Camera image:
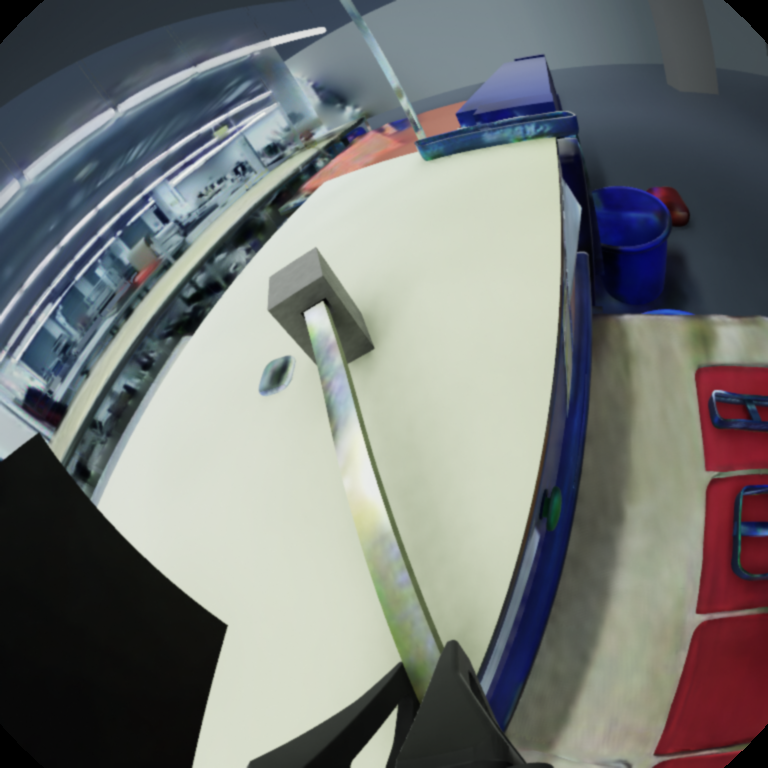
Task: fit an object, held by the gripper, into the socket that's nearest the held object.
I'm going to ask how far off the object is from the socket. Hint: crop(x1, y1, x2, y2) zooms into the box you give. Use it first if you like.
crop(260, 260, 360, 360)
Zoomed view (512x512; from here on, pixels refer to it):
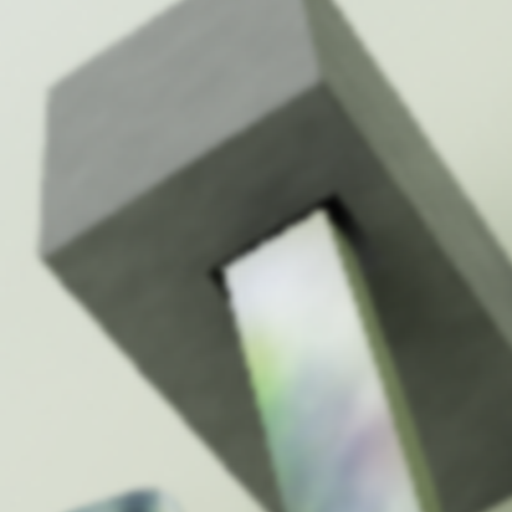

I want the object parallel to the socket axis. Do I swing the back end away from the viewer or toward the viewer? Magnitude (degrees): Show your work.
If it were straight, the object would be seen about 31° from end-on
It's seen about 38° from end-on
Its back end leans 38 - 31 = 7° away from the viewer, so its leading end points toward the viewer
=> toward, 7 degrees

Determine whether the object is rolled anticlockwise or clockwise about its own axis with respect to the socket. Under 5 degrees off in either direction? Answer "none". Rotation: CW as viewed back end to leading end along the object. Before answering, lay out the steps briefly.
Across its leading end, its midline runs from [239, 287] to [337, 228]
Matched to the socket, that would run from [240, 288] to [336, 227]
So it's rolled about 2° clockwise
=> none

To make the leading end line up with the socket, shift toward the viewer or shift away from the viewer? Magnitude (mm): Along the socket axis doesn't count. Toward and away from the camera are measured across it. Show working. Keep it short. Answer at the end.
Leading end at [288, 257], socket at [297, 267]
Gap along the axis ≈ 7.3 mm
Pushed straight in, it lands at [283, 230]
Its miss has a component of 39.1 px toward the viewer
Scale that way ≈ 6.39 px/mm
Offset = 39.1 / 6.39 = 6.1 mm
=> away, 6.1 mm

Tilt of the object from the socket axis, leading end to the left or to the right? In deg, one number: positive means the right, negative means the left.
-4

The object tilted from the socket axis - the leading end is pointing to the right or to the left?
left
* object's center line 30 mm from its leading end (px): [333, 408]
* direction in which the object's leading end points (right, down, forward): [-0.31, -0.73, 0.60]
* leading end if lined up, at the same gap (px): [302, 295]
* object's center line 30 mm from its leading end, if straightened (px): [311, 389]
